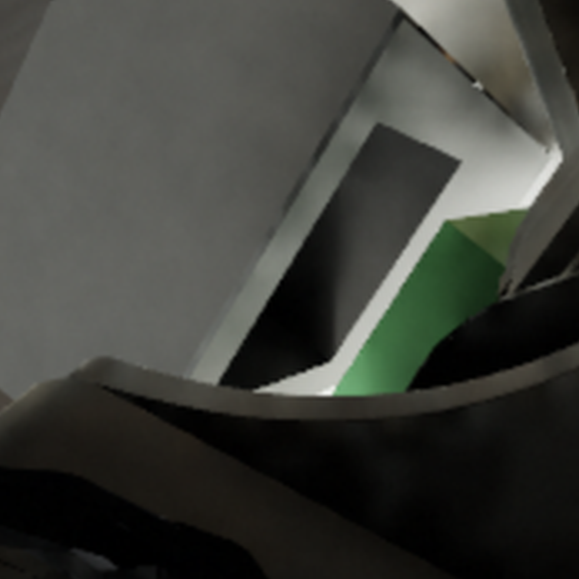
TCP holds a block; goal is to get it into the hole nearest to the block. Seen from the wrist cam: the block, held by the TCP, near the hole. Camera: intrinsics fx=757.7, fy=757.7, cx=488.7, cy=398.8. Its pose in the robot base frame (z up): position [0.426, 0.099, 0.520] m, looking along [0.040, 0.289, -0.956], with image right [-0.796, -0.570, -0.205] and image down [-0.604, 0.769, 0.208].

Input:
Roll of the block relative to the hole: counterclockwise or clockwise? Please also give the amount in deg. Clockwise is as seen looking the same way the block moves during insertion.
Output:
counterclockwise, 7 deg
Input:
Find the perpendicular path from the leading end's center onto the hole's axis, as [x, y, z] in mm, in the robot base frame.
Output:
[0.0, 0.6, -3.7]
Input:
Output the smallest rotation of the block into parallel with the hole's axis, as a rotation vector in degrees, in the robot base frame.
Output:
[0, -2, 1]
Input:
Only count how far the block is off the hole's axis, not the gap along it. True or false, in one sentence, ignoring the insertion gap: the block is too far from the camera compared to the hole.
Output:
False, it is not too far from the camera.
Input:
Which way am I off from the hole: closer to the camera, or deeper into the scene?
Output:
Closer to the camera.
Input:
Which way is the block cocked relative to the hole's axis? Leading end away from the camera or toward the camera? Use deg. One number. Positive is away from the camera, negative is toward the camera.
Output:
+1
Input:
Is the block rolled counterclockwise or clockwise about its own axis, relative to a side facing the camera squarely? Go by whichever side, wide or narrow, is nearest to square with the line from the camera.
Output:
counterclockwise
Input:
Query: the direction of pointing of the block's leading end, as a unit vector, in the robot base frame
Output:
[1.00, -0.02, -0.03]
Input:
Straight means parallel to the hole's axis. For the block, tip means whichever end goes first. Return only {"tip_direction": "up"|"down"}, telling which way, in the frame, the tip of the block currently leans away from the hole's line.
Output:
{"tip_direction": "up"}
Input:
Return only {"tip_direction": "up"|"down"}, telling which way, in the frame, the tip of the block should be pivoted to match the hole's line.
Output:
{"tip_direction": "down"}
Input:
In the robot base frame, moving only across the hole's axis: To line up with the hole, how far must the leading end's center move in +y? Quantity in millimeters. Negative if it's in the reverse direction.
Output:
+0.6
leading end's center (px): [417, 326]
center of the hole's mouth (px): [348, 270]
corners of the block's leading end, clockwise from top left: [444, 218], [531, 205], [401, 392], [280, 472]
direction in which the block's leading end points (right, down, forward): [-0.78, -0.63, 0.06]
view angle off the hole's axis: 74 deg
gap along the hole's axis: 13.2 mm
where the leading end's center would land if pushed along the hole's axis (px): [340, 267]
